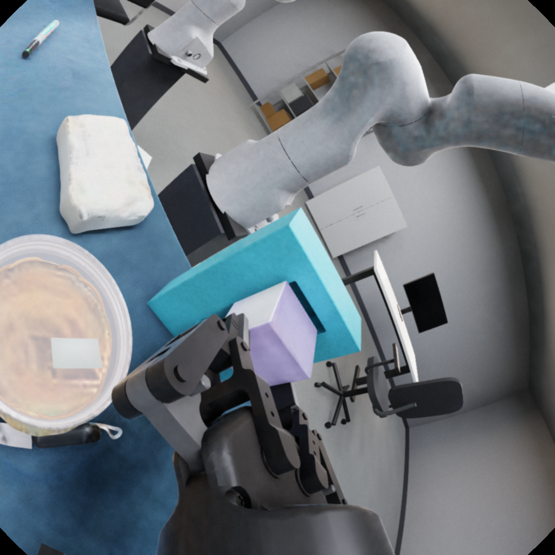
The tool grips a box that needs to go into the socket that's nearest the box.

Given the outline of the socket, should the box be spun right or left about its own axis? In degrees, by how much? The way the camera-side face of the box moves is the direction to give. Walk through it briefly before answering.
Across its leading end, its midline runs from (258,291) to (291,338)
Matched to the socket, that would run from (258,291) to (291,338)
So it's rolled about 0°
=> 0°
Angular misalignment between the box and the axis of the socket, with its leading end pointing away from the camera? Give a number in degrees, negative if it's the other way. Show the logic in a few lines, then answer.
Leading end at (275,316)
50 mm back along its center line: (258,361)
If it were straight, that would be at (255,362)
The difference has a component of 1.9 px towards the camera
At about 0.91 px/mm, that's 1.9 / 0.91 = 2.1 mm
Its back end leans asin(2.1 / 50) = 2° that way, so its leading end points away from the camera
=> 2
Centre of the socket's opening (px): (284,317)
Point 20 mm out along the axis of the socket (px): (277,333)
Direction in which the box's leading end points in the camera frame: [0.21, -0.47, 0.86]
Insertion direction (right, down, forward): [0.25, -0.49, 0.83]
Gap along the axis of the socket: 2.4 mm
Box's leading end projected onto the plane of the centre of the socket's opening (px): (276,314)
